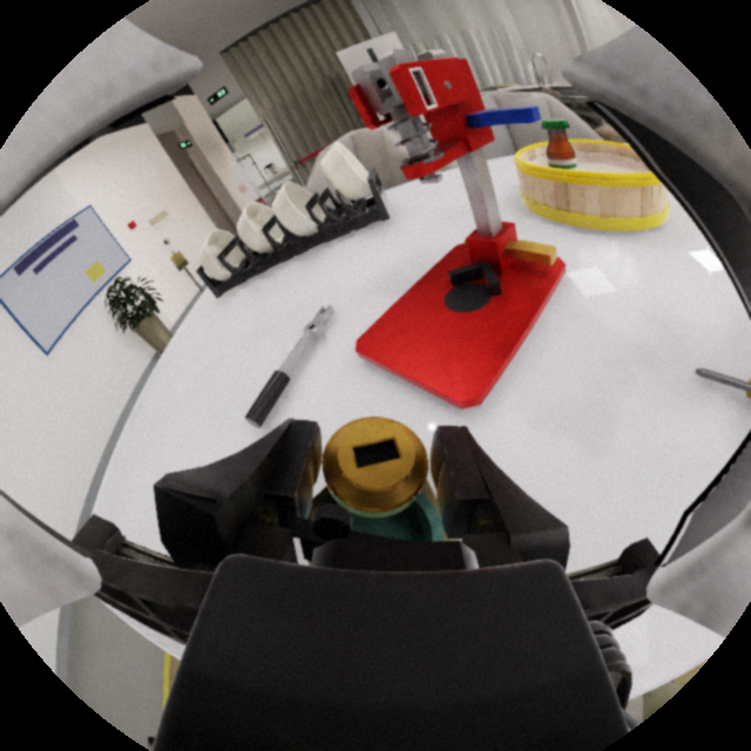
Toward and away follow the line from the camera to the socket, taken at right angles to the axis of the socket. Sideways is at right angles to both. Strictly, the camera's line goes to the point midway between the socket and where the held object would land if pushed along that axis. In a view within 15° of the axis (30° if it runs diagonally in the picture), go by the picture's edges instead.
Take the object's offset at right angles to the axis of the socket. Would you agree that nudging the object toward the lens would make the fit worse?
No

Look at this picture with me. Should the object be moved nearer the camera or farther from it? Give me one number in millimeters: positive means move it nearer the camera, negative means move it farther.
+23.8 mm

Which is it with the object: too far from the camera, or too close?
Too far from the camera, 23.8 mm.

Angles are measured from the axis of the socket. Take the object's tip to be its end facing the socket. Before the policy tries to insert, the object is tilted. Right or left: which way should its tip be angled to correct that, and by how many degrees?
Left, 4 degrees

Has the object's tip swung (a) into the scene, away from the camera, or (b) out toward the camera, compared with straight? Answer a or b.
a

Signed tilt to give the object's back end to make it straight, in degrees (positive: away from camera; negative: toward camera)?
+6°

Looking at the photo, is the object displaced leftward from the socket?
Yes

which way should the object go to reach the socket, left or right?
right

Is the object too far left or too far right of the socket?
left
